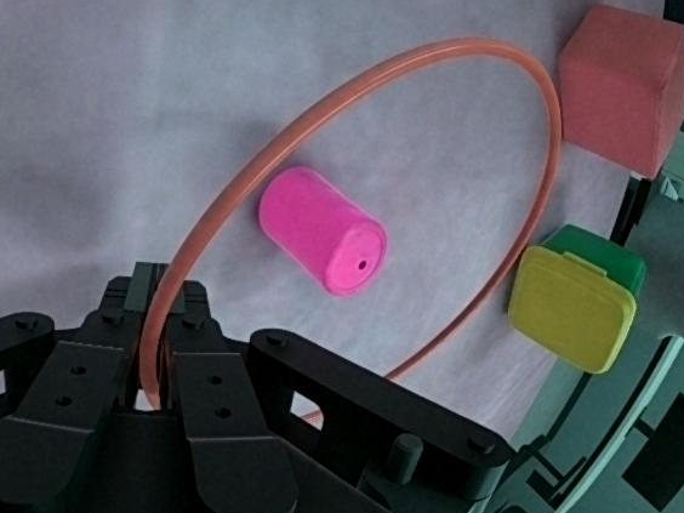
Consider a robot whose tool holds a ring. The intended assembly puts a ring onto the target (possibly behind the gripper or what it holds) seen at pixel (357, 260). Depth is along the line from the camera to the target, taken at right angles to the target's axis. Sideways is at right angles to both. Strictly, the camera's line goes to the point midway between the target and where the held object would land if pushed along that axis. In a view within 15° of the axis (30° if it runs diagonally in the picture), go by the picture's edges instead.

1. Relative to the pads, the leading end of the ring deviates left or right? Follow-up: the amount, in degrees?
left, 22°

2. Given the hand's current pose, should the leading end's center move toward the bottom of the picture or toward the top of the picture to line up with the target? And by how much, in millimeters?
0.0 mm

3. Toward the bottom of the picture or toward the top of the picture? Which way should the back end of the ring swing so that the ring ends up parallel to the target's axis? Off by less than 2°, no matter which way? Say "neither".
up

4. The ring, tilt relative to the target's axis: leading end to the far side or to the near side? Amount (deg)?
near side, 7°

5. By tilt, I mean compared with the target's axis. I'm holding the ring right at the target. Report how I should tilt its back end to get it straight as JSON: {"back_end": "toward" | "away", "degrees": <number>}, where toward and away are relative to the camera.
{"back_end": "toward", "degrees": 7}

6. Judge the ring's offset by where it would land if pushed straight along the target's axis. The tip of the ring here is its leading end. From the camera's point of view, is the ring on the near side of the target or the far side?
The near side.

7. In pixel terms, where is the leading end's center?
(385, 281)

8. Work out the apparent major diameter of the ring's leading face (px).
511 px

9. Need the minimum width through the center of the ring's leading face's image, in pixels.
260 px

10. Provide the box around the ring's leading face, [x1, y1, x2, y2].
[137, 34, 553, 431]

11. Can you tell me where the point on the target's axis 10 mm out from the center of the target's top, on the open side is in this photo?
(377, 275)

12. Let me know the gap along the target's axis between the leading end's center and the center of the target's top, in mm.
20.9 mm

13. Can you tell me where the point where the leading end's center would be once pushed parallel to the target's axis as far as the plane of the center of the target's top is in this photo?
(341, 248)
